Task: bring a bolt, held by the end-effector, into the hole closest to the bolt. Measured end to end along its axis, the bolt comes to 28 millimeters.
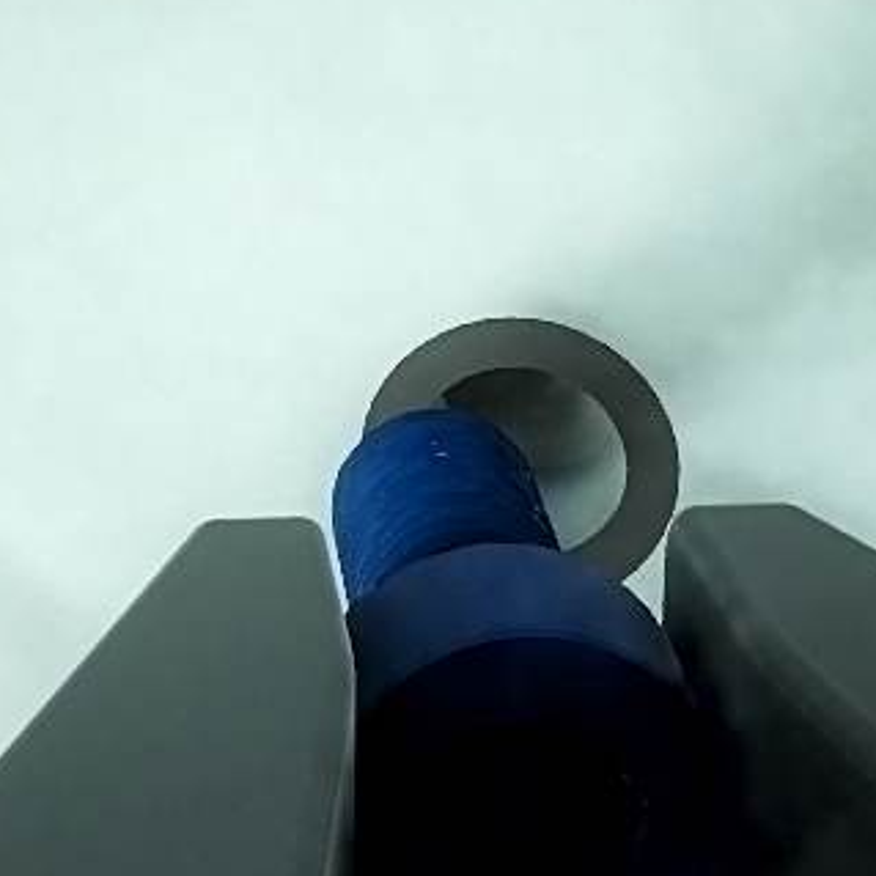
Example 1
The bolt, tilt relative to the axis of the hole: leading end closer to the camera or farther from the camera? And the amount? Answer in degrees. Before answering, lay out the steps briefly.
Leading end at [431, 499]
20 mm back along its center line: [493, 710]
If it were straight, that would be at [361, 743]
The difference has a component of 59.2 px closer to the camera
At about 26.2 px/mm, that's 59.2 / 26.2 = 2.3 mm
Its tail end leans asin(2.3 / 20) = 7° that way, so its leading end points farther from the camera
=> Farther, 7°
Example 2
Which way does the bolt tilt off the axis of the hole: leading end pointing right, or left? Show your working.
Leading end at [431, 499]
20 mm back along its center line: [493, 710]
If it were straight, that would be at [361, 743]
The difference has a component of 119.3 px right
At about 29.93 px/mm, that's 119.3 / 29.93 = 4.0 mm
Its tail end leans asin(4.0 / 20) = 12° that way, so its leading end points left
=> Left
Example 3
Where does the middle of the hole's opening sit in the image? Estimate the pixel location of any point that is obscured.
[518, 466]
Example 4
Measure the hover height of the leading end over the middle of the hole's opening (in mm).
5.6 mm
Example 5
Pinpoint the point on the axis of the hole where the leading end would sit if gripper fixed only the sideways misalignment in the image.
[505, 524]
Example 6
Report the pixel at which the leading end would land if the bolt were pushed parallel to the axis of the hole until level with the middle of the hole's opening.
[447, 442]
